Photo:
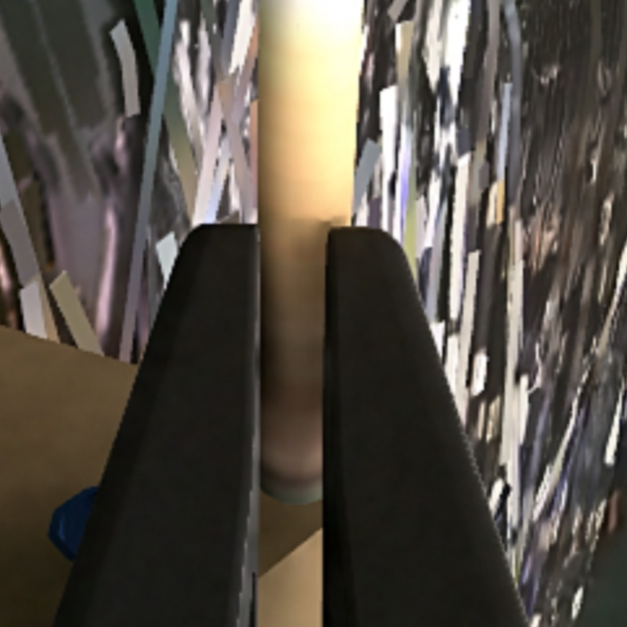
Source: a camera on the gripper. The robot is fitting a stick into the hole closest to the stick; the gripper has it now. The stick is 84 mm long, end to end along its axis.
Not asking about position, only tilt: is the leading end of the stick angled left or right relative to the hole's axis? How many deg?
0°

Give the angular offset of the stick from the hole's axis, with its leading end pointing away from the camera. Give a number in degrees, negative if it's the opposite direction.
25

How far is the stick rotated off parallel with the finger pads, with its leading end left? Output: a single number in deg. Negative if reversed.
1

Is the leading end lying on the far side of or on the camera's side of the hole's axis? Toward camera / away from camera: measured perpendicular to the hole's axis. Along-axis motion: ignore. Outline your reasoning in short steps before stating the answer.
Leading end at x=296, y=469, hole at x=147, y=524
Gap along the axis ≈ 3.9 mm
Pushed straight in, it lands at x=295, y=531
Its miss has a component of 9.2 px towards the camera
Scale that way ≈ 8.97 px/mm
Offset = 9.2 / 8.97 = 1.0 mm
So: Camera's side
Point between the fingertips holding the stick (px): x=291, y=279
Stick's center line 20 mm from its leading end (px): x=303, y=225
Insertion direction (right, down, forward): [-0.01, 0.95, 0.31]
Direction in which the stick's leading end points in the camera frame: [-0.03, 0.72, 0.69]
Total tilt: 25°
